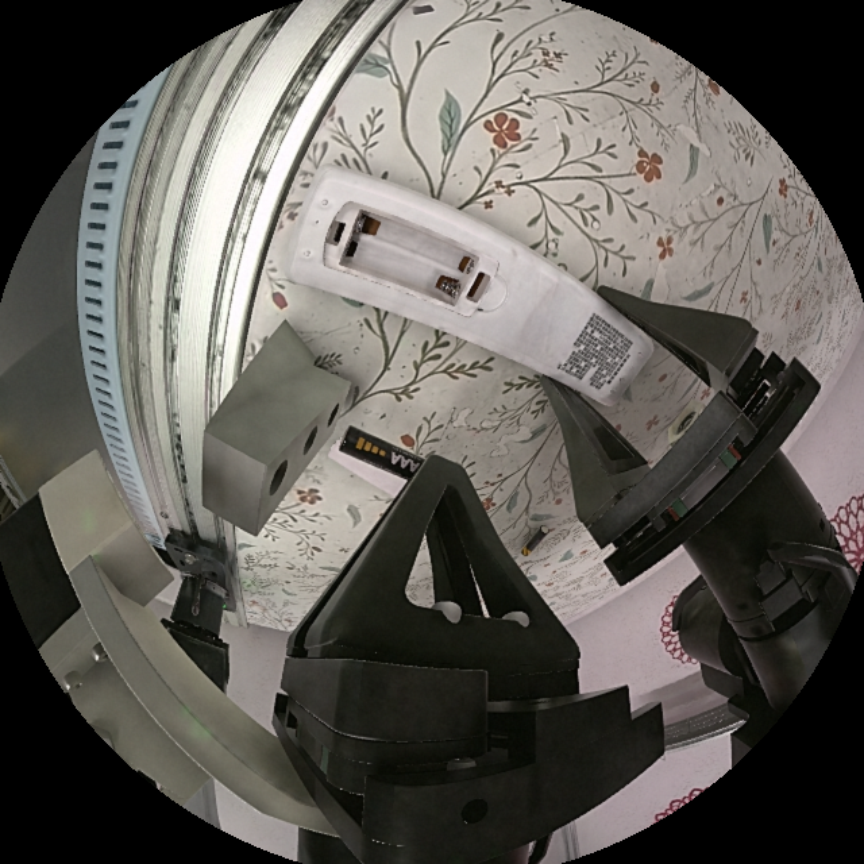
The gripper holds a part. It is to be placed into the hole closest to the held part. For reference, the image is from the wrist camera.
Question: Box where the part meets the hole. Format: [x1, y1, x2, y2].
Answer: [250, 360, 430, 540]
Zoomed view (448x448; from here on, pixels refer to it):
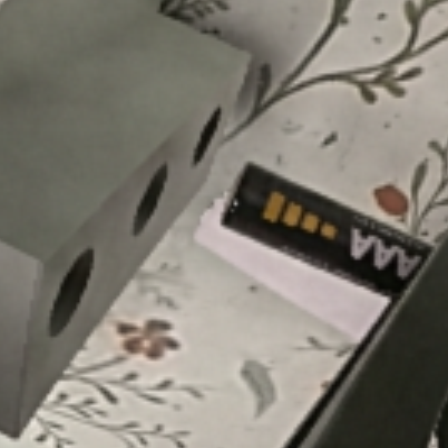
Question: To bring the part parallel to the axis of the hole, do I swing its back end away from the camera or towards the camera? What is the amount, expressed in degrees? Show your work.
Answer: If it were straight, the part would be seen about 83° from end-on
It's seen about 94° from end-on
Its back end leans 94 - 83 = 11° away from the camera, so its leading end points towards the camera
Final answer: 11 degrees towards
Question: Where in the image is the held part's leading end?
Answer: [231, 191]
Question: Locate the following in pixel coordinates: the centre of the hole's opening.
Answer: [150, 200]
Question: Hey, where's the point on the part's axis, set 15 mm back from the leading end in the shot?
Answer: [323, 233]
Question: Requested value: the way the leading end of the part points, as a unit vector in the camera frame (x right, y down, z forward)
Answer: [-0.85, -0.41, -0.32]
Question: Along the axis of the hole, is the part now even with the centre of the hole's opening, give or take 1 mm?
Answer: no
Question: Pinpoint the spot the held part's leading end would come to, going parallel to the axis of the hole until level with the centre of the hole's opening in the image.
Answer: [168, 161]
